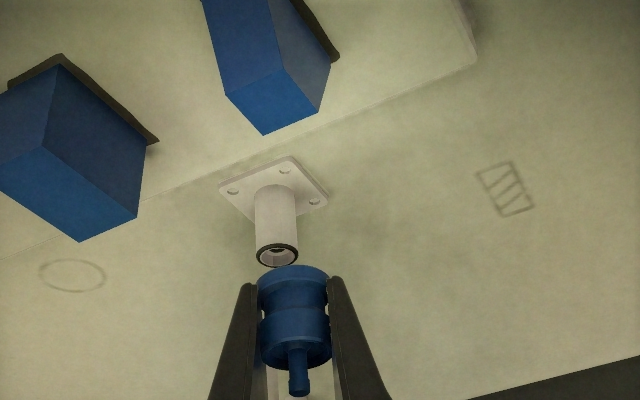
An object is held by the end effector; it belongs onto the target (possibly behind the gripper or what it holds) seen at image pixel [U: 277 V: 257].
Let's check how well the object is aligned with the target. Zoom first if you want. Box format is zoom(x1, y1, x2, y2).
zoom(220, 170, 450, 400)
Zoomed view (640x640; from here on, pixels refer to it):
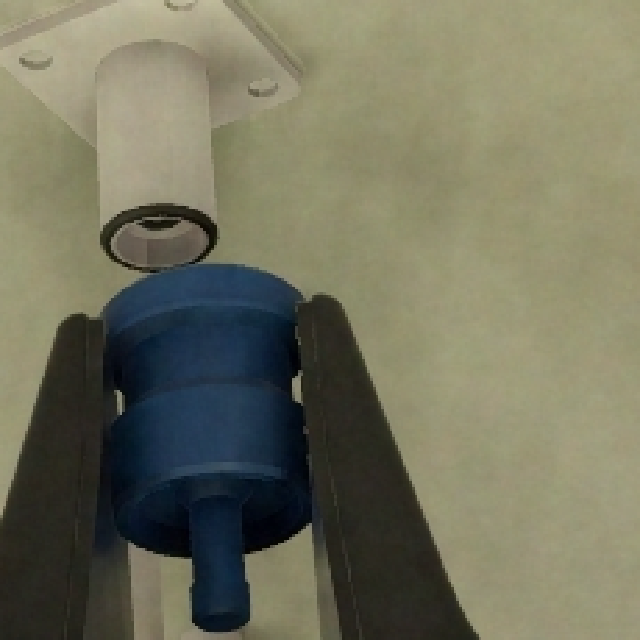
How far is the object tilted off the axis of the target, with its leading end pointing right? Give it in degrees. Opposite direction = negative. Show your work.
Leading end at (203, 316)
20 mm back along its center line: (220, 588)
If it were straight, that would be at (219, 590)
The difference has a component of 0.6 px right
At about 15.89 px/mm, that's 0.6 / 15.89 = 0.0 mm
Its tail end leans asin(0.0 / 20) = 0° that way
Answer: 0
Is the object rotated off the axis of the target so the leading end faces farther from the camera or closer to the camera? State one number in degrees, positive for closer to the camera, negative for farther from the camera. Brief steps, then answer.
Leading end at (203, 316)
20 mm back along its center line: (220, 588)
If it were straight, that would be at (219, 590)
The difference has a component of 2.5 px closer to the camera
At about 6.42 px/mm, that's 2.5 / 6.42 = 0.4 mm
Its tail end leans asin(0.4 / 20) = 1° that way, so its leading end points farther from the camera
Answer: -1
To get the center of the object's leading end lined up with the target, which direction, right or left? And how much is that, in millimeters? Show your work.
Leading end at (203, 316), target at (159, 243)
Gap along the axis ≈ 6.4 mm
Pushed straight on, it lands at (198, 238)
Its miss has a component of 39.0 px right
Scale that way ≈ 14.15 px/mm
Offset = 39.0 / 14.15 = 2.8 mm
Answer: left, 2.8 mm
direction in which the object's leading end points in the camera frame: [-0.08, -0.79, 0.61]
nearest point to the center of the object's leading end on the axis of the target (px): (163, 321)
